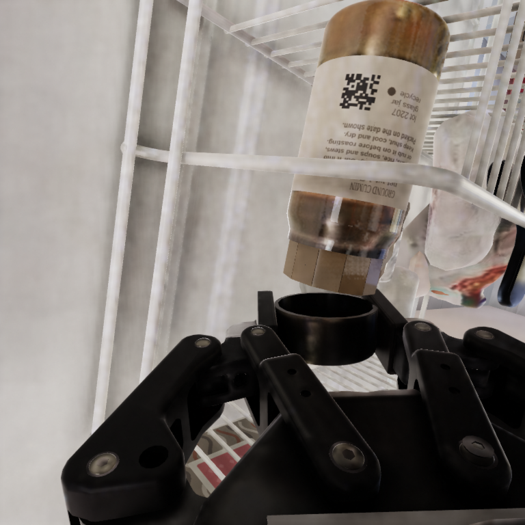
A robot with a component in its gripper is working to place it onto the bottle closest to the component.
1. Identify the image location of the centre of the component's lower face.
(324, 303)
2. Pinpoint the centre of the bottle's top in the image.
(328, 281)
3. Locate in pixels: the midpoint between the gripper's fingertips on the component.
(315, 306)
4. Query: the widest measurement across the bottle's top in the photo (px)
93 px
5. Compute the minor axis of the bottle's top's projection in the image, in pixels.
16 px
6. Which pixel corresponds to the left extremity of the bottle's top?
(283, 271)
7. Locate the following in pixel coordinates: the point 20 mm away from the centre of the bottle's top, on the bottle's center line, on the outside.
(318, 326)
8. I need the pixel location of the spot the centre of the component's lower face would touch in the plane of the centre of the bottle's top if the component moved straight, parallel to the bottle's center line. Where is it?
(329, 280)
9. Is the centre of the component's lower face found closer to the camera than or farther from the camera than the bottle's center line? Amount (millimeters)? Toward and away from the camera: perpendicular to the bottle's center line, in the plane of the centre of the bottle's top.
Can't tell exactly from this view: somewhere between 6.0 mm closer and 5.0 mm farther. A closer look or another angle would help.
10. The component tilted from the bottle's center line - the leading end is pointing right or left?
Left
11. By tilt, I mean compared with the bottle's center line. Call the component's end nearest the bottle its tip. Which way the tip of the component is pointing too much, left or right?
It points too much to the left.
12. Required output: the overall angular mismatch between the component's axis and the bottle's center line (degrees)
11 degrees
